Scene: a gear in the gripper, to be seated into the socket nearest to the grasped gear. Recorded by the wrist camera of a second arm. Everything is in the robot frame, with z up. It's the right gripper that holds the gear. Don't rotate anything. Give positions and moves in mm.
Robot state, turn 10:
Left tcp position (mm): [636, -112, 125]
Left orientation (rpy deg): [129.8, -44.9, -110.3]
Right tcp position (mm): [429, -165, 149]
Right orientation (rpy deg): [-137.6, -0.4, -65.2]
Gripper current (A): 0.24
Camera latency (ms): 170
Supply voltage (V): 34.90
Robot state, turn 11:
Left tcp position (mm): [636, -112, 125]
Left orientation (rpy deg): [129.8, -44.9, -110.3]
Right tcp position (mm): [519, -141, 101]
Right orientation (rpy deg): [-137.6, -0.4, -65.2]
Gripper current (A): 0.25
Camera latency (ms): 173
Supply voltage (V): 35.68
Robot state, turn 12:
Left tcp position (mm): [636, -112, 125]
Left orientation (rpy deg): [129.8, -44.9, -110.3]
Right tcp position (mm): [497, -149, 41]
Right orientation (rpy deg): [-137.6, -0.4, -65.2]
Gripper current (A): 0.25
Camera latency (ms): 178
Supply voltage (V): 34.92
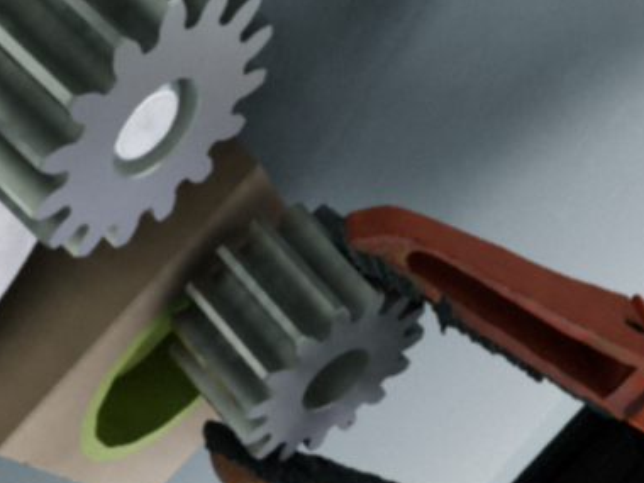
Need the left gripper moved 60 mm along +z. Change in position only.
[0, 0, 60]
